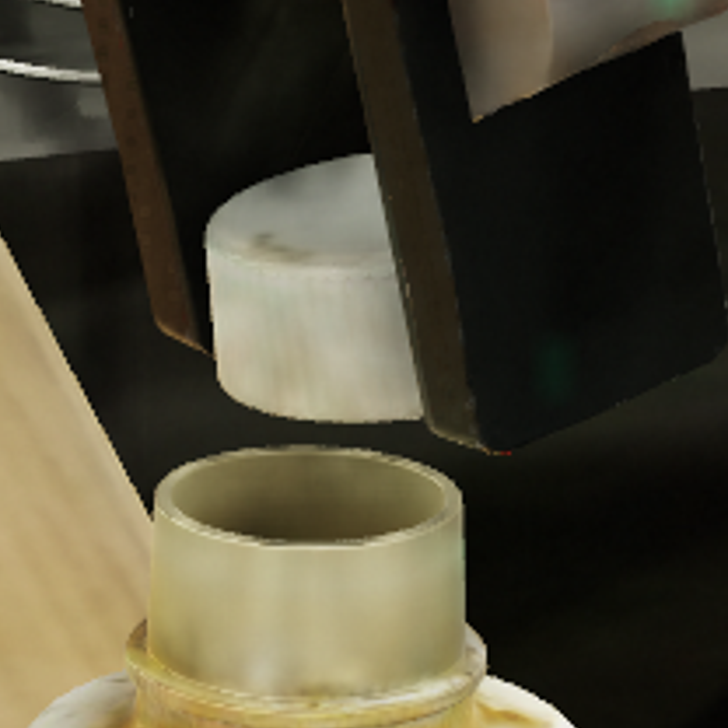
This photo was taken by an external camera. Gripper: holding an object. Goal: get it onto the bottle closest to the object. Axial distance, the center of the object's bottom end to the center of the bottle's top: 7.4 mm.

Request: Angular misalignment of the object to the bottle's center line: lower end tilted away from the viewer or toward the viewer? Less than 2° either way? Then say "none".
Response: none
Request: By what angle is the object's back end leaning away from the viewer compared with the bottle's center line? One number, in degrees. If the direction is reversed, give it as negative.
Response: -1
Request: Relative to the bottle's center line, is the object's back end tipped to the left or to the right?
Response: left
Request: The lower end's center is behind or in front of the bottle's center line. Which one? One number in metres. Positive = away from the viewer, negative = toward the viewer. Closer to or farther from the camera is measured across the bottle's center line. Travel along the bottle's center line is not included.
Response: +0.0081
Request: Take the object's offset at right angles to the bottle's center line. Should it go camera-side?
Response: Yes.
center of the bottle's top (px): (308, 493)
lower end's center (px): (410, 357)
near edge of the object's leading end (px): (412, 422)
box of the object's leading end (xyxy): [219, 292, 603, 425]
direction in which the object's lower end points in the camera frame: [0.14, 0.92, 0.36]
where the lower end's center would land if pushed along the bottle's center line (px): (409, 457)
